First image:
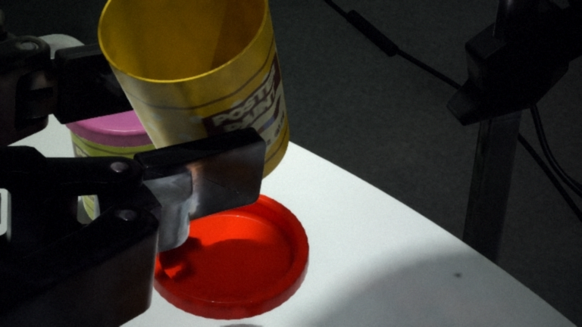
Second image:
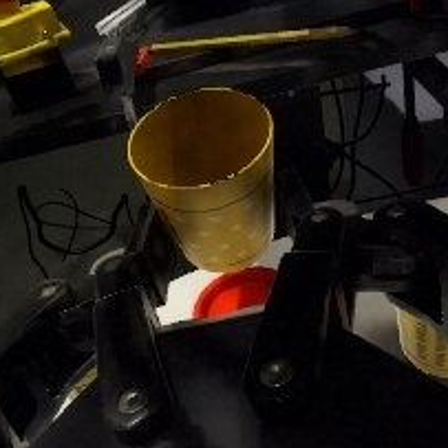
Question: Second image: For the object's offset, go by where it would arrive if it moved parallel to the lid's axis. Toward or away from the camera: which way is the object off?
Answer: Away from the camera
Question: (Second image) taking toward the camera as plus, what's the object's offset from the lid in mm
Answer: -0.6 mm
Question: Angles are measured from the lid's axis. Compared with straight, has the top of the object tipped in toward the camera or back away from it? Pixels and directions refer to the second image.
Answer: It has tipped 15 degrees in toward the camera.
